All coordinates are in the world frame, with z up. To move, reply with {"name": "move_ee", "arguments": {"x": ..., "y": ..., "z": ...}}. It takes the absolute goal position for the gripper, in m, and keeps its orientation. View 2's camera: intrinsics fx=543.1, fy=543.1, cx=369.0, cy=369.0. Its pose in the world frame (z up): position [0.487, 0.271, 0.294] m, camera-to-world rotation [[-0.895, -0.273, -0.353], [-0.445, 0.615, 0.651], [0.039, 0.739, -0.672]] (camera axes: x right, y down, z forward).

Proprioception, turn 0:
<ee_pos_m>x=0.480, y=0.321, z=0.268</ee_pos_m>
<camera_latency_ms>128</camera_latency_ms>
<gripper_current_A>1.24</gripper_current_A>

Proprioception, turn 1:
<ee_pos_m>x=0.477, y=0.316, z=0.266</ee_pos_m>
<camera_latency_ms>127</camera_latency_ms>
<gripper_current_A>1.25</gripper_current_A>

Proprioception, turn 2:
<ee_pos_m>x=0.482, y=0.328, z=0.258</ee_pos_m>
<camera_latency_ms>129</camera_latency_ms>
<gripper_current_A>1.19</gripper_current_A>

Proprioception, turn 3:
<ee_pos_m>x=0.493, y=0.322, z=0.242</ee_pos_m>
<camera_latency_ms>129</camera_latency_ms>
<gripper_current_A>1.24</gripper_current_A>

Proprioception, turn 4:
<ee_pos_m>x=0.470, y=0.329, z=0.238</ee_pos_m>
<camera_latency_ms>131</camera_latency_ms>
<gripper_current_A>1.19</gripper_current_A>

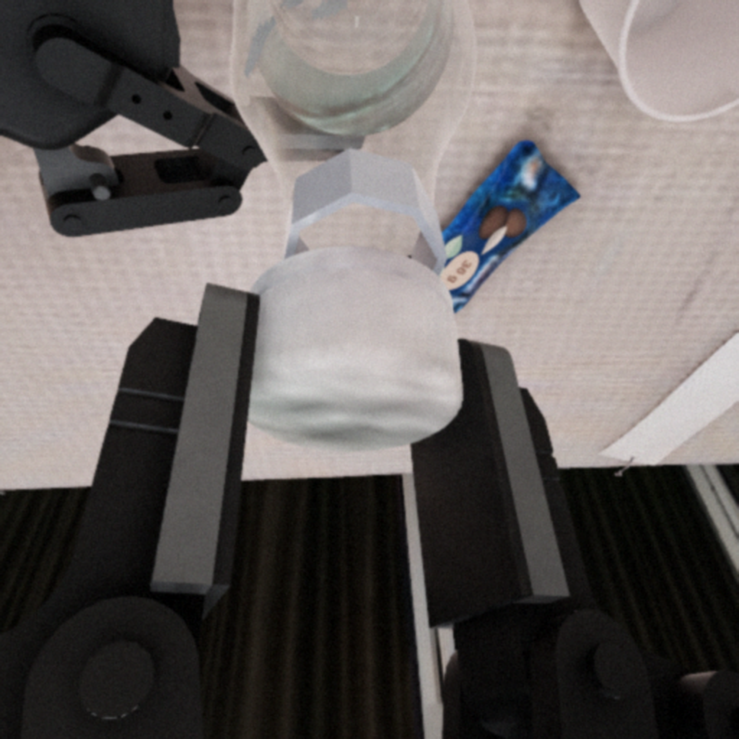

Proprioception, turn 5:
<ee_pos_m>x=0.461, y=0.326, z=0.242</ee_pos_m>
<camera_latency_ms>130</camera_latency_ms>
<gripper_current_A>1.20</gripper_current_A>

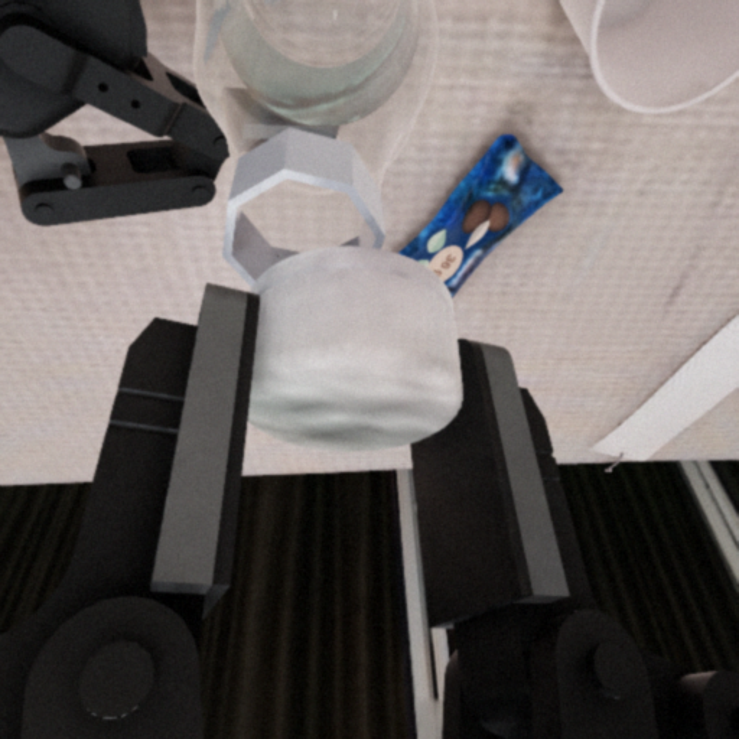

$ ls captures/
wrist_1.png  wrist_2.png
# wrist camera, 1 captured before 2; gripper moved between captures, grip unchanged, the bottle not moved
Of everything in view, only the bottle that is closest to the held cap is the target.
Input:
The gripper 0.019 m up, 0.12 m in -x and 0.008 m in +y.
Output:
{"name": "move_ee", "arguments": {"x": 0.341, "y": 0.334, "z": 0.261}}
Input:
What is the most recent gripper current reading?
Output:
1.20 A
